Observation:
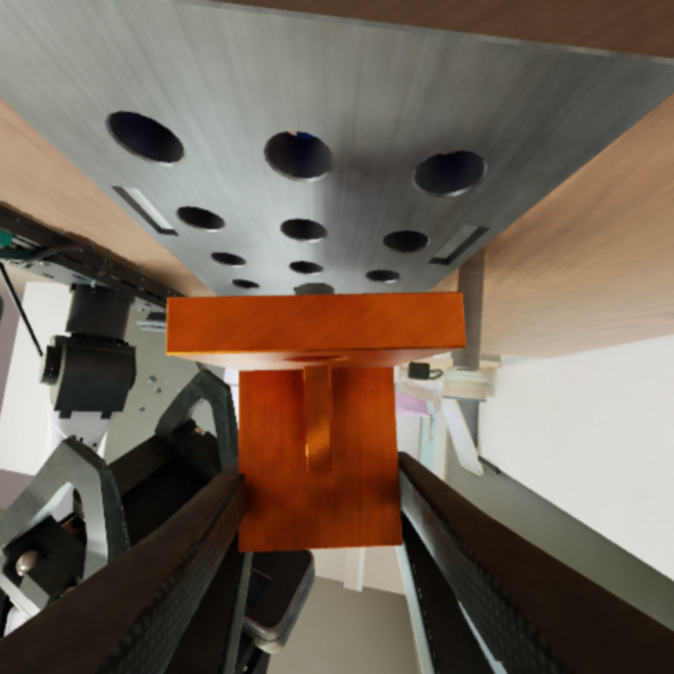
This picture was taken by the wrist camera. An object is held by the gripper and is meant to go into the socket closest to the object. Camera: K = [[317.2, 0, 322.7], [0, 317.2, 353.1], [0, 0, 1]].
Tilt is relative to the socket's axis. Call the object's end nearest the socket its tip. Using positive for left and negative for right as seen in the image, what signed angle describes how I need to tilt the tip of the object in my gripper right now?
-7°
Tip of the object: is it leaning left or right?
Left.
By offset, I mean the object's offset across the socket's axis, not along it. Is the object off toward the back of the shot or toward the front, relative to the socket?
Toward the back
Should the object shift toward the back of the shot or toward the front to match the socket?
Toward the front
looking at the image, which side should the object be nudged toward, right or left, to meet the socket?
left
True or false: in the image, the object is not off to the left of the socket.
True
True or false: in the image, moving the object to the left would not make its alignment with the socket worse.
True
